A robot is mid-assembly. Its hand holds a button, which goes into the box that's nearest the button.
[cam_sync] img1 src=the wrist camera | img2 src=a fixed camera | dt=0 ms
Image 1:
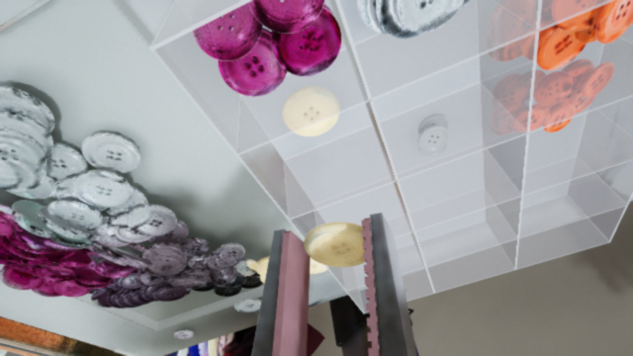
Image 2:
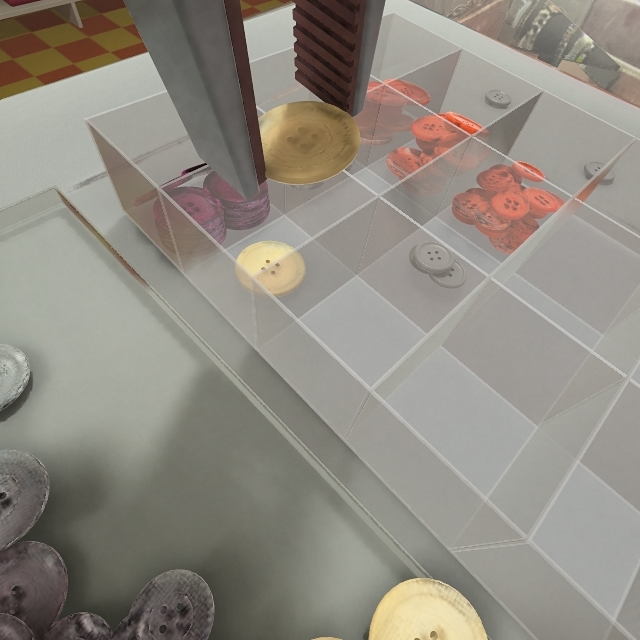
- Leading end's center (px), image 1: [340, 242]
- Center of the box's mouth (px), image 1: [323, 168]
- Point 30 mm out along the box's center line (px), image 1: [335, 224]
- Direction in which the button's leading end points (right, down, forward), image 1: [0.05, -0.71, 0.70]
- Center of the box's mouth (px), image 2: [272, 192]
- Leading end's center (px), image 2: [303, 146]
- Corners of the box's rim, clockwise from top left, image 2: [160, 188], [286, 130], [376, 195], [252, 275]
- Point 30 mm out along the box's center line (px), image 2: [271, 104]
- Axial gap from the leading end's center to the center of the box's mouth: 27.6 mm
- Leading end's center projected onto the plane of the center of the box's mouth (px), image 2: [298, 223]
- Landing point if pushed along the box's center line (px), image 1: [330, 193]
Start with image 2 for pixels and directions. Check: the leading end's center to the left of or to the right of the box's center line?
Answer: Right
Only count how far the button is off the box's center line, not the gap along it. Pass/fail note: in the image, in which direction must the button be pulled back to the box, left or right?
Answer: Left
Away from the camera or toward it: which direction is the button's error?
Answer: Toward the camera.
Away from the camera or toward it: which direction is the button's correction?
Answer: Away from the camera.
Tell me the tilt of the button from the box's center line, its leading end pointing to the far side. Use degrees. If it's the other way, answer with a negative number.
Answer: 4
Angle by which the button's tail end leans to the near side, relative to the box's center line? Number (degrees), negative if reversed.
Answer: 4
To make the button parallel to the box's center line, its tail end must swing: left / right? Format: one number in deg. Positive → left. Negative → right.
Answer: -9
